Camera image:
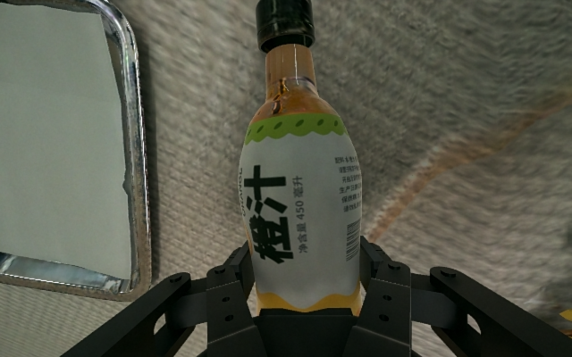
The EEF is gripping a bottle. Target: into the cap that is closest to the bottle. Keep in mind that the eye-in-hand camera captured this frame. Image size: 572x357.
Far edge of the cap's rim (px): (287, 54)
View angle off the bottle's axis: 63°
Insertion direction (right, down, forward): [-0.10, -0.96, -0.26]
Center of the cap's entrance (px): (286, 45)
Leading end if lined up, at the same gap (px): (287, 57)
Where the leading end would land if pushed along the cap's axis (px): (287, 46)
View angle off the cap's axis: 72°
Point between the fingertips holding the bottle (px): (304, 252)
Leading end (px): (288, 57)
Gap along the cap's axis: 5.6 mm
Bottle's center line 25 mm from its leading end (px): (292, 102)

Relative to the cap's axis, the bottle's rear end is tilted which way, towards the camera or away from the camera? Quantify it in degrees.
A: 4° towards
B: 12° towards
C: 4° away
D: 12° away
B

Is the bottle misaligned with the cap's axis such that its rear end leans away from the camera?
No
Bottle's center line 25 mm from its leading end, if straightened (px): (292, 104)
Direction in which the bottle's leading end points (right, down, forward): [-0.09, -0.99, -0.06]
